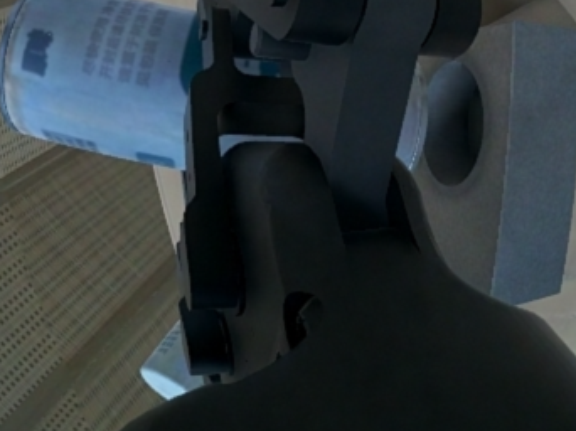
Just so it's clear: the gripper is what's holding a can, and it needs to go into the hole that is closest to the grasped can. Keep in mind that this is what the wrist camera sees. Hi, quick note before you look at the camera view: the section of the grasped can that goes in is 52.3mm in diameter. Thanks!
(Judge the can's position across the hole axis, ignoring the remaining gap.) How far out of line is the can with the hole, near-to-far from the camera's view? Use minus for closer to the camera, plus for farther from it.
-14 mm
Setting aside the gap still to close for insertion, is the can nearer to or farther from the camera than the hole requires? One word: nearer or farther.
nearer
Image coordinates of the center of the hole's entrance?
(448, 123)
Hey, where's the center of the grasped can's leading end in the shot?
(396, 124)
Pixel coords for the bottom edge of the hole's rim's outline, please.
(446, 186)
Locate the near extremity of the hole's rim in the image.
(483, 124)
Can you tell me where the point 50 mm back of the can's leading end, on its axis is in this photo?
(259, 103)
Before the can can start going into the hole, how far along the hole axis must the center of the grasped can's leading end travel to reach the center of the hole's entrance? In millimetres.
30 mm
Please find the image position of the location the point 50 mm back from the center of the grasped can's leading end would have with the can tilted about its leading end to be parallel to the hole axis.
(257, 116)
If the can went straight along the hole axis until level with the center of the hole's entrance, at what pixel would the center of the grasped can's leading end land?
(465, 126)
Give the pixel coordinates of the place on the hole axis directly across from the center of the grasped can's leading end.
(382, 121)
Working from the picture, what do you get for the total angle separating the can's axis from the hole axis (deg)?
5 degrees
